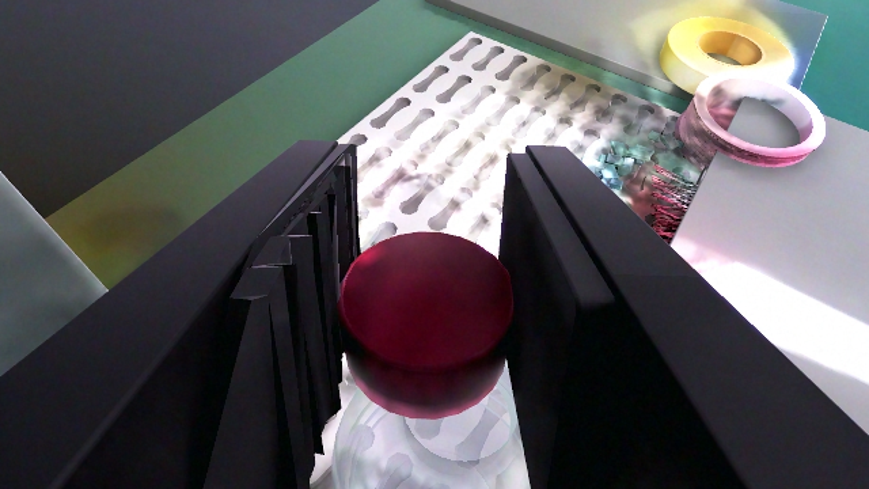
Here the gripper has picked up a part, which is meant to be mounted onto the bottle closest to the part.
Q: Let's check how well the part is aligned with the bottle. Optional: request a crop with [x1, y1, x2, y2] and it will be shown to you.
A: [200, 119, 570, 489]
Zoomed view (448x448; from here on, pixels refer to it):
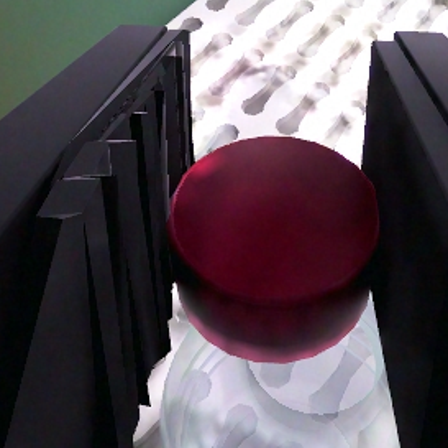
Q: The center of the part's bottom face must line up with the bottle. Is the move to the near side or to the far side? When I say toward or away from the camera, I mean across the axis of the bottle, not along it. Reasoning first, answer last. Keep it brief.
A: Lower end at (274,274), bottle at (315,338)
Gap along the axis ≈ 18.3 mm
Pushed straight on, it lands at (272,325)
Its miss has a component of 7.3 px to the far side
Scale that way ≈ 6.33 px/mm
Offset = 7.3 / 6.33 = 1.2 mm
Final answer: near side
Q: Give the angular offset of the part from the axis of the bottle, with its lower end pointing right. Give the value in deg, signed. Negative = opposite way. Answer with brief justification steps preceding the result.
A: Lower end at (274,274)
10 mm back along its center line: (275,228)
If it were straight, that would be at (275,237)
The difference has a component of 1.7 px left
At about 8.4 px/mm, that's 1.7 / 8.4 = 0.2 mm
Its top leans asin(0.2 / 10) = 1° that way, so its lower end points right
Final answer: +1
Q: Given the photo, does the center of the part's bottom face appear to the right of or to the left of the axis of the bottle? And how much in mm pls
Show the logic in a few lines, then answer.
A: Lower end at (274,274), bottle at (315,338)
Gap along the axis ≈ 18.3 mm
Pushed straight on, it lands at (272,325)
Its miss has a component of 44.8 px left
Scale that way ≈ 6.46 px/mm
Offset = 44.8 / 6.46 = 6.9 mm
Final answer: 6.9 mm left
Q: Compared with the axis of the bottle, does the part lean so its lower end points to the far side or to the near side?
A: near side
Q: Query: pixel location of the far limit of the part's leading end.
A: (285,199)
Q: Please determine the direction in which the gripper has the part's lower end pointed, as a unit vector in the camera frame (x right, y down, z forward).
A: [-0.02, 0.69, 0.72]
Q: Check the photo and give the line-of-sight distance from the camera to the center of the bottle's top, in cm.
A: 9.7 cm
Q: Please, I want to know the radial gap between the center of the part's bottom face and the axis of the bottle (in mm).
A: 7.0
